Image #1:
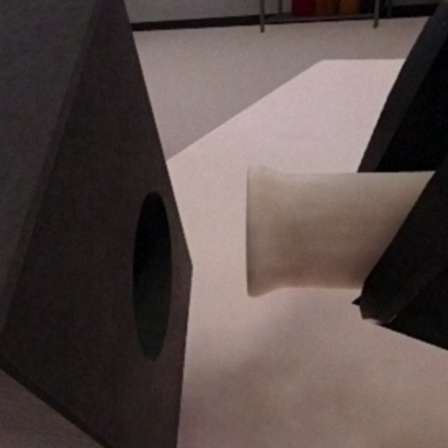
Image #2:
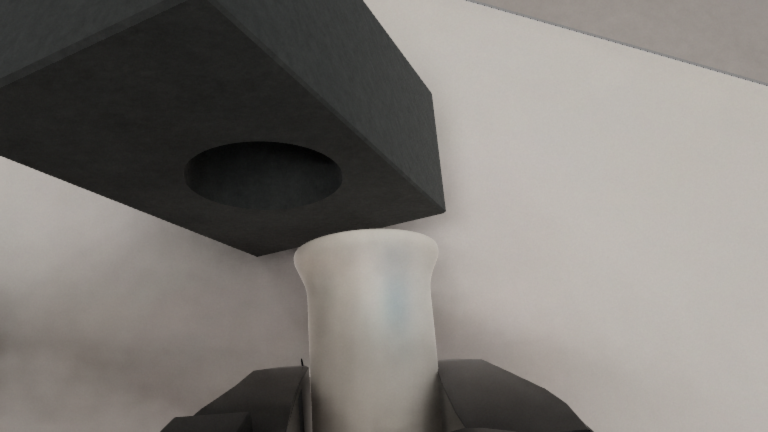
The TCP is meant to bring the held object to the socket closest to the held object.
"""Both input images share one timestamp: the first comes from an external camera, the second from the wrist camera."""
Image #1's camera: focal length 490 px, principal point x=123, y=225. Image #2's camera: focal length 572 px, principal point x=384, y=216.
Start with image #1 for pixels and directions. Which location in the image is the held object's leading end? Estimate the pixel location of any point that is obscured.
x=247, y=230

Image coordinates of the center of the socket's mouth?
x=155, y=275

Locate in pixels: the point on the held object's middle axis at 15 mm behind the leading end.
x=320, y=231

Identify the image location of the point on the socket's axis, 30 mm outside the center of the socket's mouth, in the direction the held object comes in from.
x=320, y=278

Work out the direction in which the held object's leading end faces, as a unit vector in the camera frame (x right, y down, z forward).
[-0.96, -0.01, 0.27]

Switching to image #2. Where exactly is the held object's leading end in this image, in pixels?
x=366, y=251

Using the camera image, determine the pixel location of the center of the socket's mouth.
x=265, y=179

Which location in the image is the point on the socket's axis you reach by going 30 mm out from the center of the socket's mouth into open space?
x=264, y=319

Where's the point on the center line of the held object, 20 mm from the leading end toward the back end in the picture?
x=373, y=349

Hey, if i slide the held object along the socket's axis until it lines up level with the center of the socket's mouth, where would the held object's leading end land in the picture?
x=361, y=177

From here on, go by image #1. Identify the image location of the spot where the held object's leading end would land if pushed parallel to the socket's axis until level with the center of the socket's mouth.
x=173, y=230

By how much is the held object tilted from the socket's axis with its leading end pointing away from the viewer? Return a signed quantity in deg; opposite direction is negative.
-1

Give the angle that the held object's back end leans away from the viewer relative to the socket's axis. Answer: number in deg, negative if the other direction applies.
1

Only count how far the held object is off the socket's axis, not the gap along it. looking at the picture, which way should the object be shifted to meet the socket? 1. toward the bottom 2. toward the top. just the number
1

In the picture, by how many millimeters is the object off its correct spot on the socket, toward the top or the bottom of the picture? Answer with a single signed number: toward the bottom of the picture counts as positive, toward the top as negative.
-9.4 mm

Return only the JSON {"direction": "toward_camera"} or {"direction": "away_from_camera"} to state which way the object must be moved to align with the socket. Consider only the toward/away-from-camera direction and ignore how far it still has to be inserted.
{"direction": "toward_camera"}

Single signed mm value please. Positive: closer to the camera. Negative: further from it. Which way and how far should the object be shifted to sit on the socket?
18.4
